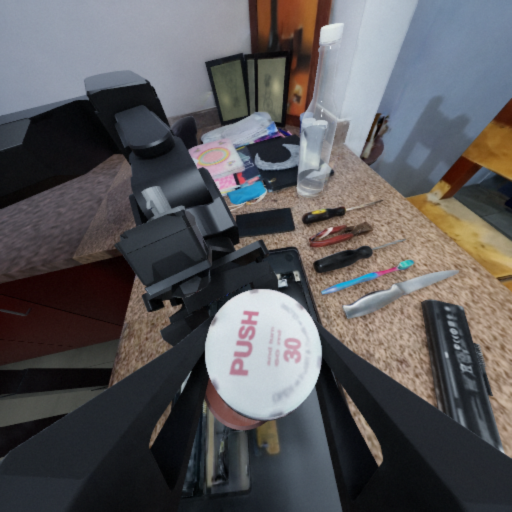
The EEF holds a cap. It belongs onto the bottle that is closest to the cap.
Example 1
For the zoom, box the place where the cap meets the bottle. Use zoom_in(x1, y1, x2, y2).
zoom_in(100, 200, 360, 460)
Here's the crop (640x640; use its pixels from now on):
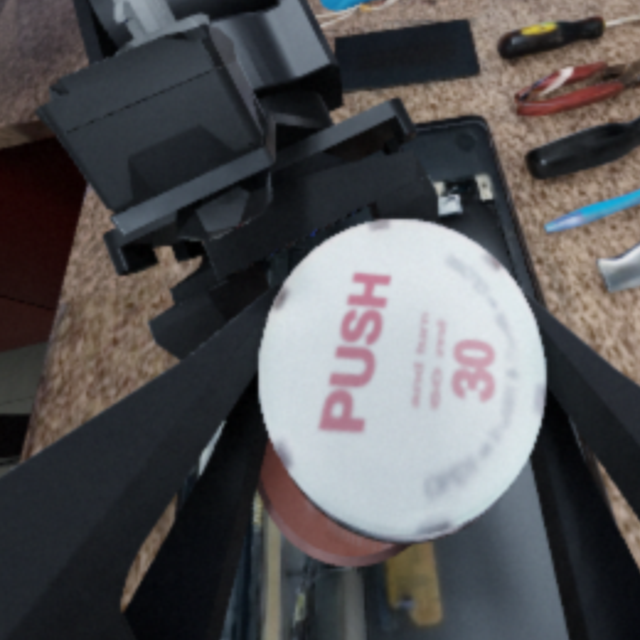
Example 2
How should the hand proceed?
Tilt the cap's rear end 6 degrees to the left and 8 degrees toward the bottom of the picture, pivoting on its leading end. Shift the cap 11.8 mm to the left and 10.4 mm toward the bottom of the picture. Then push it straight on.
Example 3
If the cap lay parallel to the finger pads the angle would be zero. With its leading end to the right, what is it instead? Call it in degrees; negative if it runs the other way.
1
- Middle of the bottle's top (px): (353, 415)
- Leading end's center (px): (399, 360)
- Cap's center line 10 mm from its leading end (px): (400, 347)
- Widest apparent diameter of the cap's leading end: 304 px
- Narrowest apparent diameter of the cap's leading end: 269 px
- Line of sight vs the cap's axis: 14 degrees
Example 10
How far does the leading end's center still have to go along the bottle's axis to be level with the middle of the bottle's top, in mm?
Unclear when looking along the axis: probably 6 to 19 mm. A side view would help.
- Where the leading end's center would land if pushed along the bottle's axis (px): (403, 364)
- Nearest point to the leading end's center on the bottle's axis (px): (346, 415)
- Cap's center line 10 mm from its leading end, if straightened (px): (395, 355)
